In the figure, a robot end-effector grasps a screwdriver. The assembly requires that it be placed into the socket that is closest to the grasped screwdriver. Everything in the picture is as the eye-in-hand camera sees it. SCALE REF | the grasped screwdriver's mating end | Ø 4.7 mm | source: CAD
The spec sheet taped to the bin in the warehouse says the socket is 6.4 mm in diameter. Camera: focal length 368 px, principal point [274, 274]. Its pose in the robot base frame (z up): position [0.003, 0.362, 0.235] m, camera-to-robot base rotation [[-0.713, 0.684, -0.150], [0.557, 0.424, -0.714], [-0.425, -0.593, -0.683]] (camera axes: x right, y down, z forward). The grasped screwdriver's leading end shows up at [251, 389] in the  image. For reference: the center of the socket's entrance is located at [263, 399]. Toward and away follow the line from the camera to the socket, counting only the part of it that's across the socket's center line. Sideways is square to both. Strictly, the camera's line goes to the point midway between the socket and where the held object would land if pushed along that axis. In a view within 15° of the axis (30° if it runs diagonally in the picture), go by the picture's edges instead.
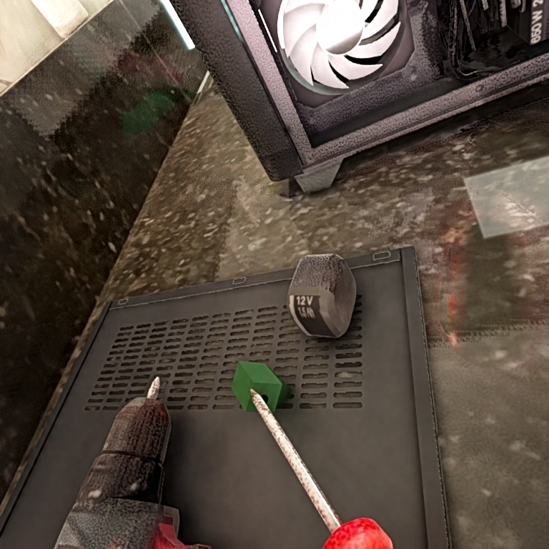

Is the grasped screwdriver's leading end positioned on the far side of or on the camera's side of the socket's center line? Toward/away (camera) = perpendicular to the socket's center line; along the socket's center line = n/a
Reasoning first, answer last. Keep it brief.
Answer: Leading end at [251, 389], socket at [263, 399]
Gap along the axis ≈ 4.2 mm
Pushed straight in, it lands at [248, 386]
Its miss has a component of 19.8 px towards the camera
Scale that way ≈ 1.5 px/mm
Offset = 19.8 / 1.5 = 13.2 mm
Answer: camera's side
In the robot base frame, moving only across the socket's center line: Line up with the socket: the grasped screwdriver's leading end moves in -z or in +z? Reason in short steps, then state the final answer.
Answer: Move right ≈ 2.2 mm, along [-0.98, 0.06, -0.16]
Move away from the camera ≈ 13.1 mm, along [0.17, 0.32, -0.93]
z: 2.2 × -0.16 + 13.1 × -0.93 = -12.5 mm
Answer: -z
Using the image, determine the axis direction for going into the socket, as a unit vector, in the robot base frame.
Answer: [0.00, -0.94, -0.33]
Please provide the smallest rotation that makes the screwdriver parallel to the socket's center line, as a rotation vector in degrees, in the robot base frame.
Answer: [3, -1, 2]
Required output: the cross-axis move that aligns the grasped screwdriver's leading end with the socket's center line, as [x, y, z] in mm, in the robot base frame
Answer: [0.1, 4.4, -12.6]
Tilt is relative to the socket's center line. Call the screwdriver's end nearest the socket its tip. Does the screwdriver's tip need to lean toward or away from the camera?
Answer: It needs to lean away from the camera.
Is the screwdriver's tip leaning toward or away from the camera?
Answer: It's leaning toward the camera.
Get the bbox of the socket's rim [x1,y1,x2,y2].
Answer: [257, 394, 268, 405]
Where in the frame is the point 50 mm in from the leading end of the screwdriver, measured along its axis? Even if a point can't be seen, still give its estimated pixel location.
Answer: [291, 455]
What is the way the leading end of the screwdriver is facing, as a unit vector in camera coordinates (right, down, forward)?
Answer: [-0.39, -0.27, 0.88]
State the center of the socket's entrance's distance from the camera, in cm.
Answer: 21.8 cm
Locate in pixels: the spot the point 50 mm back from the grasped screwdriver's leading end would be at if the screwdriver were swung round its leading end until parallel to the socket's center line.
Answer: [290, 448]
